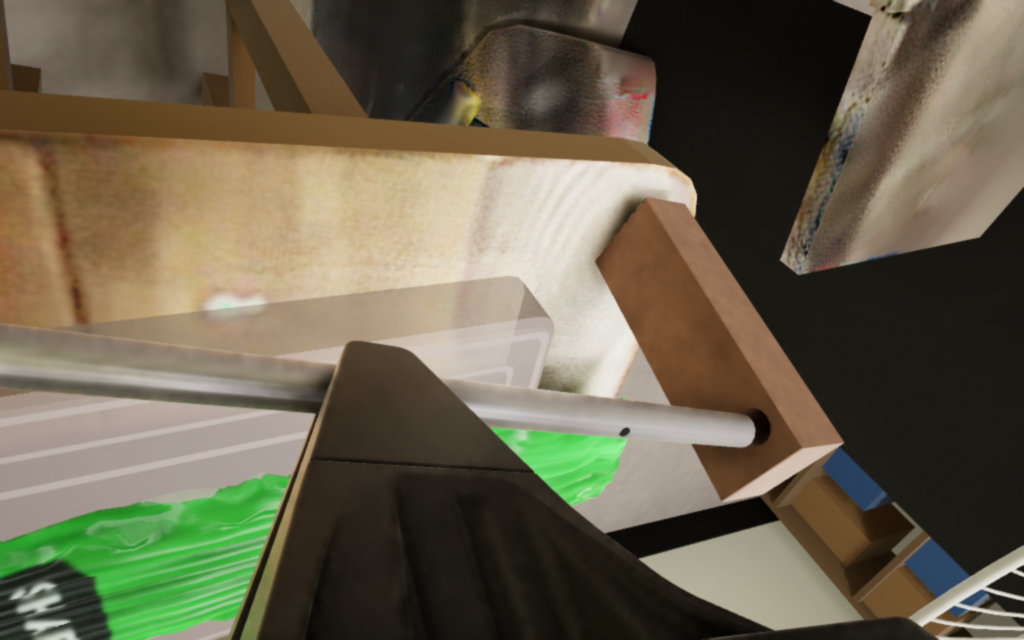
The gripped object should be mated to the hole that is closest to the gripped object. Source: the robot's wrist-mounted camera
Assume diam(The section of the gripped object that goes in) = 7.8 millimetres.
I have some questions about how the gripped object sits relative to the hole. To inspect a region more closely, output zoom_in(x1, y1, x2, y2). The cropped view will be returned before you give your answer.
zoom_in(670, 390, 830, 550)
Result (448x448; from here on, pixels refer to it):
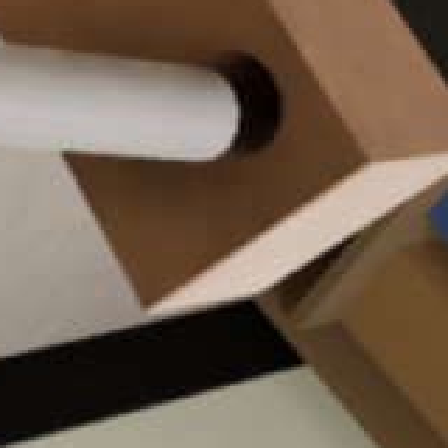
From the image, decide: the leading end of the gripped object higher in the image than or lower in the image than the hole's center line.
Lower
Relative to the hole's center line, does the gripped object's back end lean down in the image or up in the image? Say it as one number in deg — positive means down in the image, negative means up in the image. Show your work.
Leading end at (206, 114)
10 mm back along its center line: (128, 107)
If it were straight, that would be at (129, 123)
The difference has a component of 16.3 px up in the image
At about 12.6 px/mm, that's 16.3 / 12.6 = 1.3 mm
Its back end leans asin(1.3 / 10) = 7° that way, so its leading end points down in the image
So: -7
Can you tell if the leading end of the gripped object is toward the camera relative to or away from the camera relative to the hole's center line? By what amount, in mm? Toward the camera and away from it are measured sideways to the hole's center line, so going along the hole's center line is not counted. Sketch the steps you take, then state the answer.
Leading end at (206, 114), hole at (235, 103)
Gap along the axis ≈ 6.5 mm
Pushed straight in, it lands at (254, 109)
Its miss has a component of 18.0 px toward the camera
Scale that way ≈ 9.91 px/mm
Offset = 18.0 / 9.91 = 1.8 mm
So: Toward, 1.8 mm
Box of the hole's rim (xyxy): [191, 50, 281, 156]
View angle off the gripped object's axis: 37 deg
